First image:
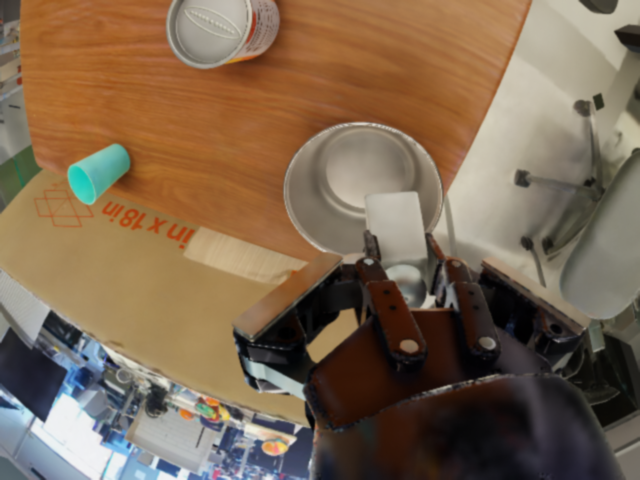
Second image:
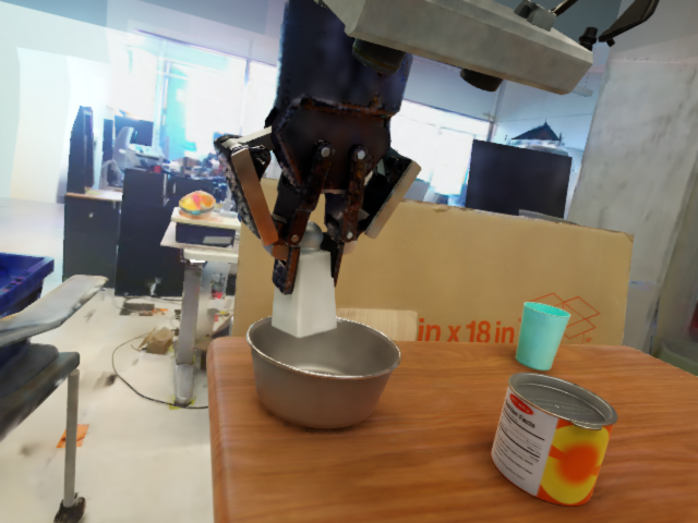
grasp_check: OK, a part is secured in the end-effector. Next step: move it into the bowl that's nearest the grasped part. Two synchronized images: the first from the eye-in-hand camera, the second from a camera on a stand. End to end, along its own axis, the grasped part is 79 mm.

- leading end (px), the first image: (391, 213)
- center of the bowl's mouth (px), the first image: (362, 202)
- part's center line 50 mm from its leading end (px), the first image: (399, 268)
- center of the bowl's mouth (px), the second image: (325, 339)
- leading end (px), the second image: (304, 327)
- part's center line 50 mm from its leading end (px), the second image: (304, 260)
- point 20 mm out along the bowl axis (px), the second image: (329, 314)
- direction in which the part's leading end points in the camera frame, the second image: [-0.03, 0.98, 0.17]
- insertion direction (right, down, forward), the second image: [-0.16, 0.97, 0.19]
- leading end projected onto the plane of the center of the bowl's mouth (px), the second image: (301, 342)
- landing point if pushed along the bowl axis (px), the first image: (390, 204)

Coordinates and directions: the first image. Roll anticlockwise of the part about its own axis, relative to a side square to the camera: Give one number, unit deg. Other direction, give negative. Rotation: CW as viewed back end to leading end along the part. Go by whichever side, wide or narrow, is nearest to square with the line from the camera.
-7

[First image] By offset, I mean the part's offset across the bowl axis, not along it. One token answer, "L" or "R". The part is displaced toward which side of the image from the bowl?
R

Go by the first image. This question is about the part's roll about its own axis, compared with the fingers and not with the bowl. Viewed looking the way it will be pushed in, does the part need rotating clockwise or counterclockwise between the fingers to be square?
clockwise

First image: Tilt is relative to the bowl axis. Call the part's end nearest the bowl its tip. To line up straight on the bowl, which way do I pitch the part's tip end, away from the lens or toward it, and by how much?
Away from the lens, 6°
